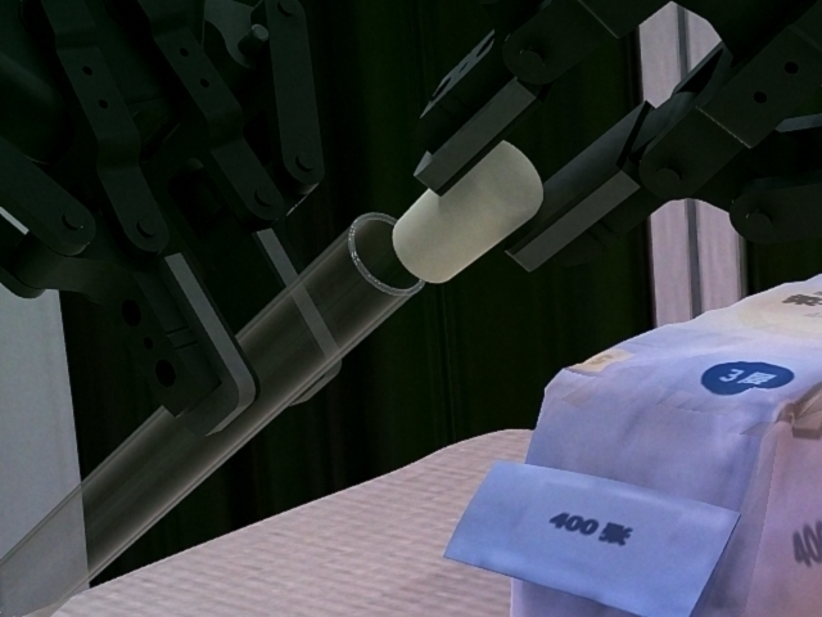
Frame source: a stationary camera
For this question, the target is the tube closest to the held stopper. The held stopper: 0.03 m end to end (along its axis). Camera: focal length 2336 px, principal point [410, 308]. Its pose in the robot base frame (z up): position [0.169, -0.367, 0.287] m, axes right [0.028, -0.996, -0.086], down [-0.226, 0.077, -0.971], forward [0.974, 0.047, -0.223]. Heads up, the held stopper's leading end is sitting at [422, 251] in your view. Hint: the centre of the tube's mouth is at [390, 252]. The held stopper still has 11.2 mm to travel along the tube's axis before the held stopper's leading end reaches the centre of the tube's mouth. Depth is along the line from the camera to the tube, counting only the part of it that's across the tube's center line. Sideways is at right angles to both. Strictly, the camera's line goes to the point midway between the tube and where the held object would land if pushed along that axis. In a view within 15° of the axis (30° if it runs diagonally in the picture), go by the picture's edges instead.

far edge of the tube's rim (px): [410, 234]
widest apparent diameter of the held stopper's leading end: 78 px
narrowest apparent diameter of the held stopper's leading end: 50 px
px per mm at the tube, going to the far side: 3.1
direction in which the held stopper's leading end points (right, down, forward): [-0.57, 0.50, 0.66]
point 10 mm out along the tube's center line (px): [416, 228]
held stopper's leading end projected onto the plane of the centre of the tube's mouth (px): [392, 278]
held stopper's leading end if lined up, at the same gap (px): [419, 225]
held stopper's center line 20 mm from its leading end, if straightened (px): [476, 201]
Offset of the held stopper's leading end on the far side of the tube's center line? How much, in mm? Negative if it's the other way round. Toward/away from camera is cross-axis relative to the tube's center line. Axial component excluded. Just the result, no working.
-4.9
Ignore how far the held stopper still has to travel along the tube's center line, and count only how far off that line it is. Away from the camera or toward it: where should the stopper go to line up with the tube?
Away from it
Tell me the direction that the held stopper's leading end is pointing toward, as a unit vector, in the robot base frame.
[0.51, 0.64, -0.58]
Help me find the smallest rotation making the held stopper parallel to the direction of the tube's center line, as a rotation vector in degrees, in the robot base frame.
[-1, -1, -1]
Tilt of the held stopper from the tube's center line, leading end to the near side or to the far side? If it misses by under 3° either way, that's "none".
none
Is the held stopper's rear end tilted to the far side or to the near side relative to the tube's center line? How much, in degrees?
1.3° to the far side
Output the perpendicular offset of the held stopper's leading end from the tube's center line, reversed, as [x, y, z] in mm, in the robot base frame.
[4.7, 0.3, 4.6]
